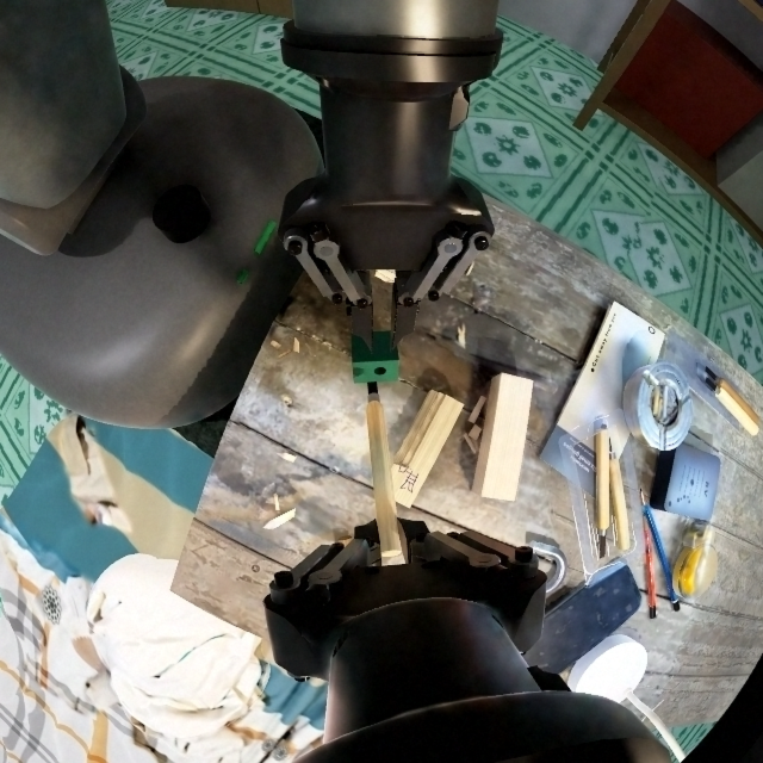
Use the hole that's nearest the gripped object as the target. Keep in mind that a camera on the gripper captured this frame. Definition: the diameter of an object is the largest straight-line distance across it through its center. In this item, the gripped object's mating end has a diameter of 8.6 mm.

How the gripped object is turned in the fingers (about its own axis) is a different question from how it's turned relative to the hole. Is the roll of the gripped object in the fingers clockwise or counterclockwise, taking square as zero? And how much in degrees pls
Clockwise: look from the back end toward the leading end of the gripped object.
Unclear from this view: probably between 19° clockwise and 20° counterclockwise. I'd look again from closer, or from another side.

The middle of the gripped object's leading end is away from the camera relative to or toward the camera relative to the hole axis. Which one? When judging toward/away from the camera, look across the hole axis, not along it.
Toward

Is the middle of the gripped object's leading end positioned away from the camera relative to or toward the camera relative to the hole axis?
Toward

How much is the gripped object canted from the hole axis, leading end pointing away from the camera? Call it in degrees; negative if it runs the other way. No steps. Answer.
2

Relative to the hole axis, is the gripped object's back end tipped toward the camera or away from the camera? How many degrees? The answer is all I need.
Toward, 2°

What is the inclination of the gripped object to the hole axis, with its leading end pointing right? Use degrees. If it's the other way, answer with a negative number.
-1

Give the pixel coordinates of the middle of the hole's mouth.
(380, 371)

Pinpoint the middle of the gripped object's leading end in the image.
(371, 381)

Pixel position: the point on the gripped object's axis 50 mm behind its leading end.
(378, 440)

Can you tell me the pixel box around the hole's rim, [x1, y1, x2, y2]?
[373, 367, 386, 374]

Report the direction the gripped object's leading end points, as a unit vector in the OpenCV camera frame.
[-0.10, -0.77, 0.63]

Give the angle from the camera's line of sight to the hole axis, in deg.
51°

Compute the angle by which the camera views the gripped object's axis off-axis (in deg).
51°

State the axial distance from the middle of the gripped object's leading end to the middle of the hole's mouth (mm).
11.4 mm

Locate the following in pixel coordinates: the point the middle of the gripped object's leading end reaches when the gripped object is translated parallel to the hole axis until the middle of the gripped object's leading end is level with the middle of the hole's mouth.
(371, 369)

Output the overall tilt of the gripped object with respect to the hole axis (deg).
2°
